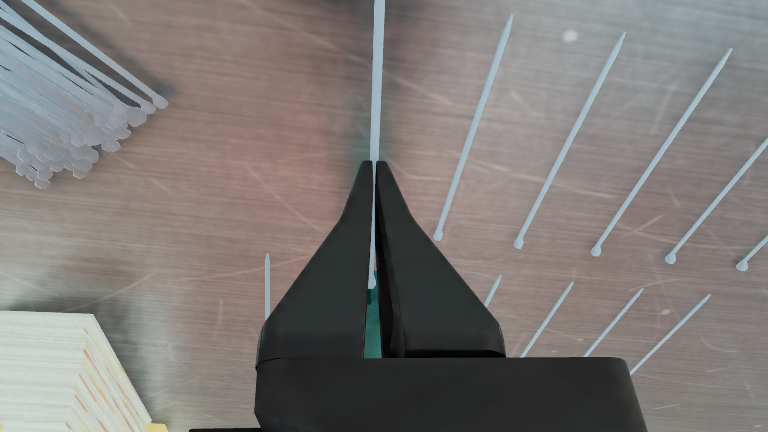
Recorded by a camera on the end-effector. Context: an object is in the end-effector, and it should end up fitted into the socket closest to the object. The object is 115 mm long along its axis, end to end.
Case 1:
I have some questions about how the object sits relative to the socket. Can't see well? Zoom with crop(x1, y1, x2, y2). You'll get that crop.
crop(310, 230, 410, 330)
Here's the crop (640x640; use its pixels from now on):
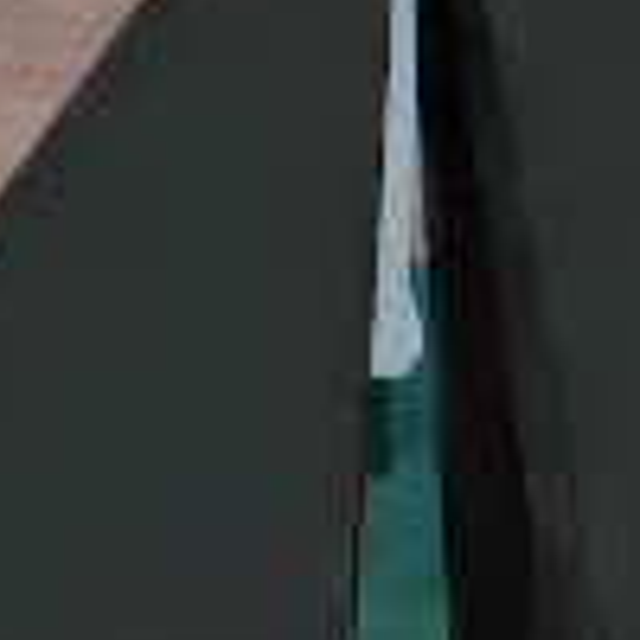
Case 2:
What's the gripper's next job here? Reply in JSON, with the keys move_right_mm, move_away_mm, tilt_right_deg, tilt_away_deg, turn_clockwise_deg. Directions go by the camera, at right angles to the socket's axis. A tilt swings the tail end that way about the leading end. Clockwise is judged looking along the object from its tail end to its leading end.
{"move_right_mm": -2.3, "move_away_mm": -1.6, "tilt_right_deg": 0, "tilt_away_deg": -4, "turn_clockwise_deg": 0}
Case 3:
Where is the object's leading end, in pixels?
[382, 364]
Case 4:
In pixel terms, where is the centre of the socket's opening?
[343, 415]
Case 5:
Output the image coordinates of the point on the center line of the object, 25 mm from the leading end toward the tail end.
[392, 65]
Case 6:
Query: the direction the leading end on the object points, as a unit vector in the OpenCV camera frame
[-0.04, 0.76, 0.65]
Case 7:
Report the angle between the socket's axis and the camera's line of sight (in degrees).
36.3°
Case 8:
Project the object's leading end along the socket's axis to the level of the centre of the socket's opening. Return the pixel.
[381, 394]
